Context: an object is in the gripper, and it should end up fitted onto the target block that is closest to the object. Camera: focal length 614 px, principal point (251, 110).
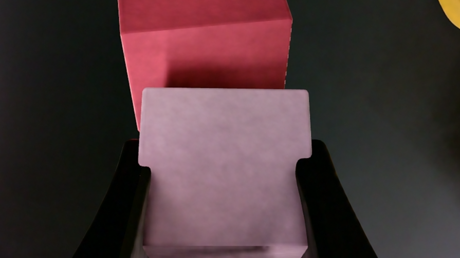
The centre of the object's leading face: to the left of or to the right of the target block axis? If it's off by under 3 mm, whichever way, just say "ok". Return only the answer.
ok

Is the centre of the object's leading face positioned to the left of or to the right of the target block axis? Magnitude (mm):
1.6 mm right

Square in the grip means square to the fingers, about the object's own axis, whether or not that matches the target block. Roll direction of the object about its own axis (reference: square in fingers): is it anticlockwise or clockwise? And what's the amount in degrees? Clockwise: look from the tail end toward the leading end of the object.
0.9° clockwise

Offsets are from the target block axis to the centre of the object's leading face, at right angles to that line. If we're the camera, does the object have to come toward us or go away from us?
toward us

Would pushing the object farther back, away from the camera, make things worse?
Yes

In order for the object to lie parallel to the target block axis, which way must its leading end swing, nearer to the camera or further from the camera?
further

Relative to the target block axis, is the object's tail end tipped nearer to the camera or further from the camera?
further

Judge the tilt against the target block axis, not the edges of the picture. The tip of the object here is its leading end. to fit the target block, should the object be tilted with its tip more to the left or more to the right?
left
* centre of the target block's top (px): (210, 81)
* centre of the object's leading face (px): (224, 119)
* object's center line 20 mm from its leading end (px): (223, 202)
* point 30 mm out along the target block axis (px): (230, 192)
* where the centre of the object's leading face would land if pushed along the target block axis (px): (220, 99)
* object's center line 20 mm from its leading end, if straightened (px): (237, 193)
